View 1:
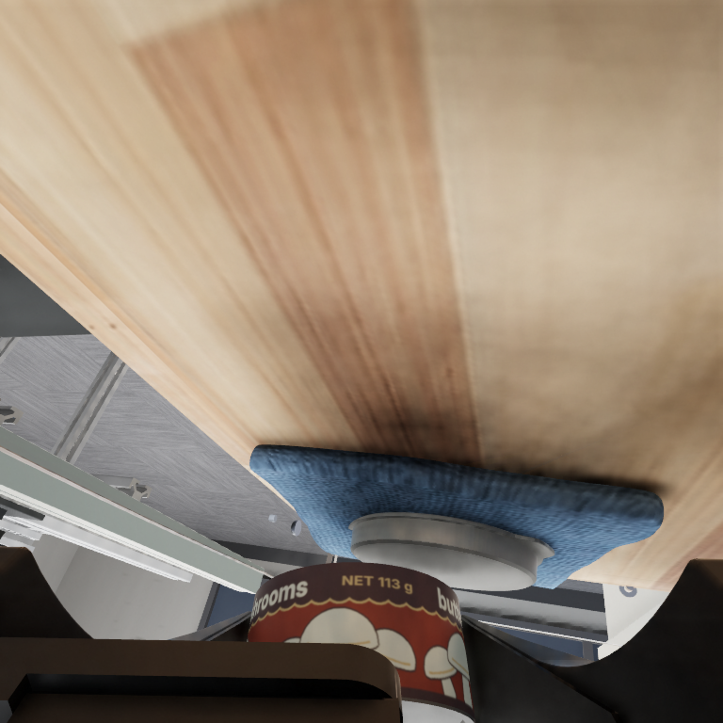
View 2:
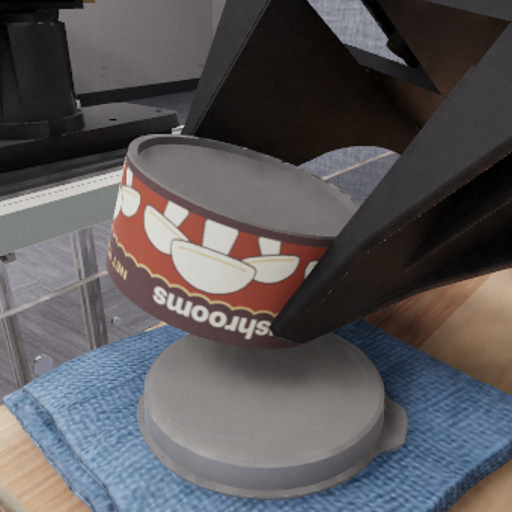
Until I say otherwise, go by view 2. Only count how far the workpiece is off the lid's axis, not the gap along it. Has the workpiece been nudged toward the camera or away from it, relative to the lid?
Away from it
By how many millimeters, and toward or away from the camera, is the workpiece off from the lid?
23 mm away from the camera.
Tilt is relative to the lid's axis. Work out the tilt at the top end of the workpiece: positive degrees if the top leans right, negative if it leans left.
+17°
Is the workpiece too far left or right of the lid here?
left
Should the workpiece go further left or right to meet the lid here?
right
